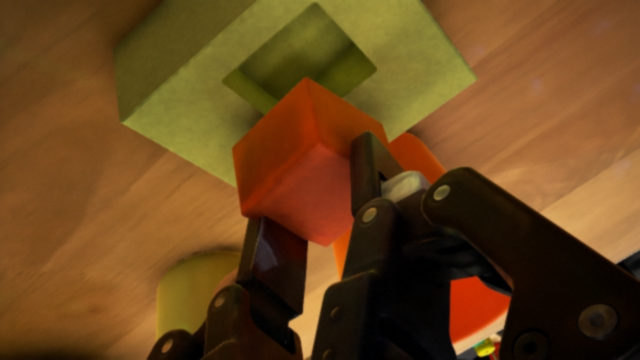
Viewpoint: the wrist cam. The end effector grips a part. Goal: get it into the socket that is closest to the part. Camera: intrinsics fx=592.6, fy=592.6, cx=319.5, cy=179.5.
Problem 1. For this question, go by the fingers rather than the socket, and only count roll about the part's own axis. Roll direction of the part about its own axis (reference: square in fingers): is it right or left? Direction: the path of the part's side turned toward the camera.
left
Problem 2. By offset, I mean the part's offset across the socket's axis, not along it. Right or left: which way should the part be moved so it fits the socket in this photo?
right
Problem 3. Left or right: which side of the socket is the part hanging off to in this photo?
left
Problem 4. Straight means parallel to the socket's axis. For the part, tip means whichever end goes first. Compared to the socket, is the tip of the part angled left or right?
Right.
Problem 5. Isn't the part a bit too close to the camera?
No
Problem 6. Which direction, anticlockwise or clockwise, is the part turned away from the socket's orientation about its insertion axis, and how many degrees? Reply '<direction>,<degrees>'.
anticlockwise,10.2
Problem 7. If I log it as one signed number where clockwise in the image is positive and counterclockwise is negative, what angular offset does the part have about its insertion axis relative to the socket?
-10.2°
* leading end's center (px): [308, 135]
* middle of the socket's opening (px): [303, 75]
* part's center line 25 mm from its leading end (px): [321, 194]
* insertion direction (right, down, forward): [-0.28, -0.73, 0.62]
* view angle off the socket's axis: 41.8°
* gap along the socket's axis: 9.6 mm
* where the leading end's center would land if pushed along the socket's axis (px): [300, 115]
